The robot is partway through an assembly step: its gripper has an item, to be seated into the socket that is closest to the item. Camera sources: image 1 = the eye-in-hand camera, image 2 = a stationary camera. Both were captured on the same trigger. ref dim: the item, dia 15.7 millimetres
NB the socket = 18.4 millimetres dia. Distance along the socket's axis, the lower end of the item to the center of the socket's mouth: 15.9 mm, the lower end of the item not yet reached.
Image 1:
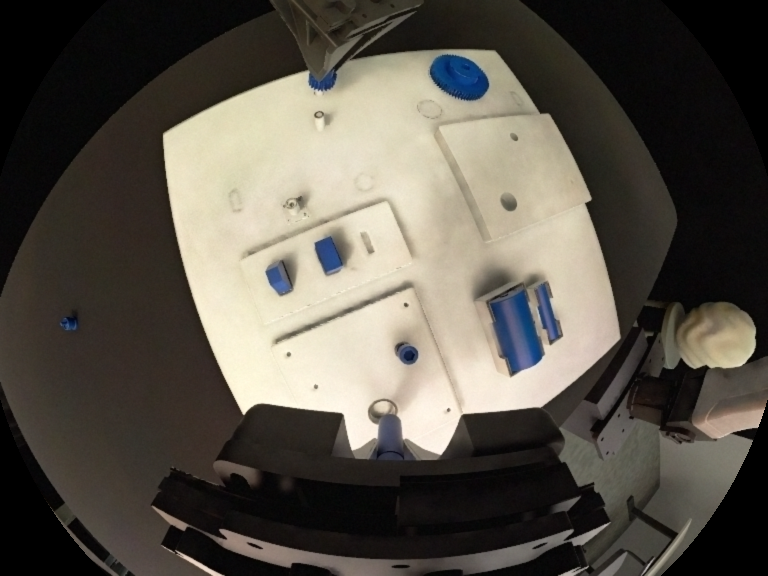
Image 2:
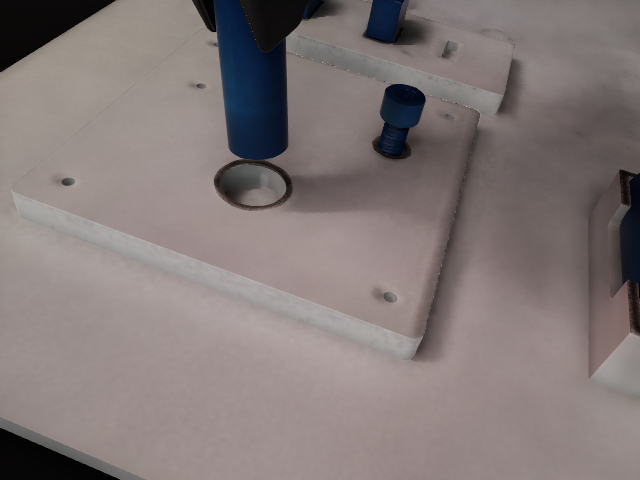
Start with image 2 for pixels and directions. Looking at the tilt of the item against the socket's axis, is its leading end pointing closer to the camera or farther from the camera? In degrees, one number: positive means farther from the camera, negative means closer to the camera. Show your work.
If it were straight, the item would be seen about 53° from end-on
It's seen about 60° from end-on
Its rear end leans 60 - 53 = 7° farther from the camera, so its leading end points closer to the camera
Answer: -7
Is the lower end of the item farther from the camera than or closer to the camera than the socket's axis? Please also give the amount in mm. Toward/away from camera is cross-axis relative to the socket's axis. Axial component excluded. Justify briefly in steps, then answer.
Image 2: leading end at (258, 145), socket at (253, 184)
Image 1: leading end at (390, 423), socket at (383, 412)
Let g be the gap along the axis, d the offset away from image 2's camera, and s the offset to the right in image 2
s ≈ 0.3 mm
In image 2 it looks 10.1 mm out along the axis: 0.76 g + 0.65 d = 10.1
In image 1 it looks 9.2 mm out along the axis: 0.42 g - 0.83 d - 0.36 s = 9.2
Solving: g = 16.0 mm, d = -3.1 mm
Answer: closer, 3.1 mm
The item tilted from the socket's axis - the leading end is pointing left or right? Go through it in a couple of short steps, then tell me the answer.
Leading end at (258, 145)
20 mm back along its center line: (253, 72)
If it were straight, that would be at (264, 77)
The difference has a component of 11.5 px left
At about 4.25 px/mm, that's 11.5 / 4.25 = 2.7 mm
Its rear end leans asin(2.7 / 20) = 8° that way, so its leading end points right
Answer: right
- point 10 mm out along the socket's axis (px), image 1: (385, 417)
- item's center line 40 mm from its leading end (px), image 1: (390, 454)
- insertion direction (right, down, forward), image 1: [-0.16, 0.04, 0.99]
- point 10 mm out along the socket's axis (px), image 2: (256, 156)
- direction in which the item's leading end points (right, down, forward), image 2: [-0.01, 0.77, 0.63]
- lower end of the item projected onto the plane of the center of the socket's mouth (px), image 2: (254, 191)
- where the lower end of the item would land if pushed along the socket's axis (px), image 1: (386, 414)
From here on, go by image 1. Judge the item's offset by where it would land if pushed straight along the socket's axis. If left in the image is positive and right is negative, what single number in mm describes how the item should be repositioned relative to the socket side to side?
+1.5 mm
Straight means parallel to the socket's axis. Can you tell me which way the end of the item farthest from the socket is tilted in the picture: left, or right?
Left
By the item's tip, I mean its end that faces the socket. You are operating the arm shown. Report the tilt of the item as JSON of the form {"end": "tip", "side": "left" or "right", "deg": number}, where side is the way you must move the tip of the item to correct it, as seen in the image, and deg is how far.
{"end": "tip", "side": "left", "deg": 10}
